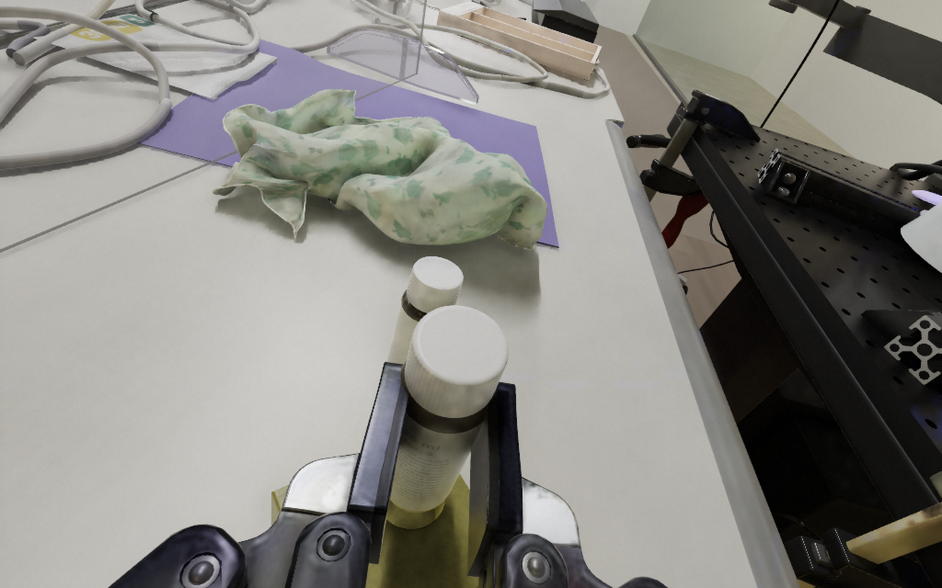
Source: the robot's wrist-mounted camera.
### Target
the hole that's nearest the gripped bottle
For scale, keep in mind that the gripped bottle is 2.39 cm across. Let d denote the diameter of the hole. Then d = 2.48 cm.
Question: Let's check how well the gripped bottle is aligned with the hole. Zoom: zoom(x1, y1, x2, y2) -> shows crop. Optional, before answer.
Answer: zoom(260, 208, 640, 588)
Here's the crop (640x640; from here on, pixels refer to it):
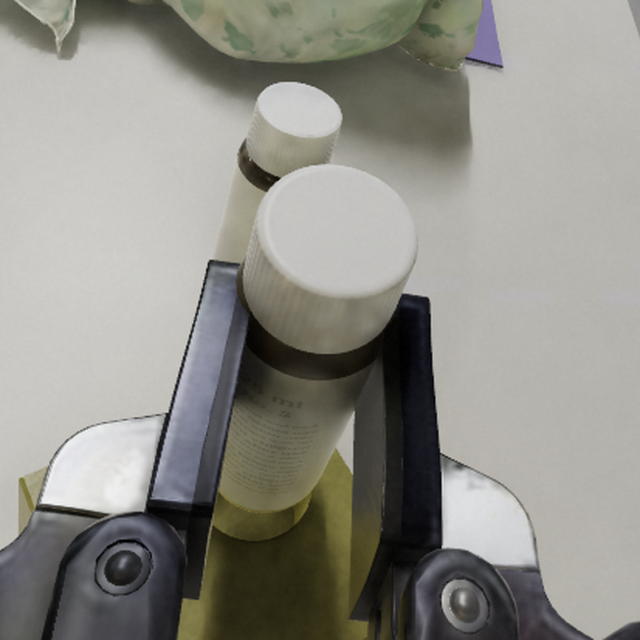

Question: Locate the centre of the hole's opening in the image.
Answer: (253, 477)

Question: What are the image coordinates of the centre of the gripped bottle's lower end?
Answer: (264, 453)

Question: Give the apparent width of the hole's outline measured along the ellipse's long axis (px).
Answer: 122 px

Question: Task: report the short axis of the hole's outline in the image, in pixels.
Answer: 118 px

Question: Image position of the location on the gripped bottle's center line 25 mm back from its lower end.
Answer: (281, 400)

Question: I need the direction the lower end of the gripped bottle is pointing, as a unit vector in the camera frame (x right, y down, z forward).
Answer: [-0.21, 0.65, 0.73]

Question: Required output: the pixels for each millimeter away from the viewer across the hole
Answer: 4.7

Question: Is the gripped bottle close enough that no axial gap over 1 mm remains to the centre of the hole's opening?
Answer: no

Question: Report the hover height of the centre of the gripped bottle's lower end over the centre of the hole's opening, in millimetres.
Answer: 9.6 mm

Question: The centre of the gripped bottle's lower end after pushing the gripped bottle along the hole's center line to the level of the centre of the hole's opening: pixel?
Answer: (255, 475)

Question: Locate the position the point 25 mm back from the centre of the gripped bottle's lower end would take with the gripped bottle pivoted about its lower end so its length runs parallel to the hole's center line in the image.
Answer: (291, 385)

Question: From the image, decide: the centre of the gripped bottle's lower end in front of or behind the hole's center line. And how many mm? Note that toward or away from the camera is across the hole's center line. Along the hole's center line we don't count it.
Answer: behind, 0.5 mm

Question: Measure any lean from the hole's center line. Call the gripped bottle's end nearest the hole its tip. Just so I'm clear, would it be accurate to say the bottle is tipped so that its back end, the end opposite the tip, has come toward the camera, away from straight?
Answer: Yes

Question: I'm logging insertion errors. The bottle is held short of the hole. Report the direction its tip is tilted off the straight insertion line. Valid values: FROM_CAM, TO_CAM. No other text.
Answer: FROM_CAM

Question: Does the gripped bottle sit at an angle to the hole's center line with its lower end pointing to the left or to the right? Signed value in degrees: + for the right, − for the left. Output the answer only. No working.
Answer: 1

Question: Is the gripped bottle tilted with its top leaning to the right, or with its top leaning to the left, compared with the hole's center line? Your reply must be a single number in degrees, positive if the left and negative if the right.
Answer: 1
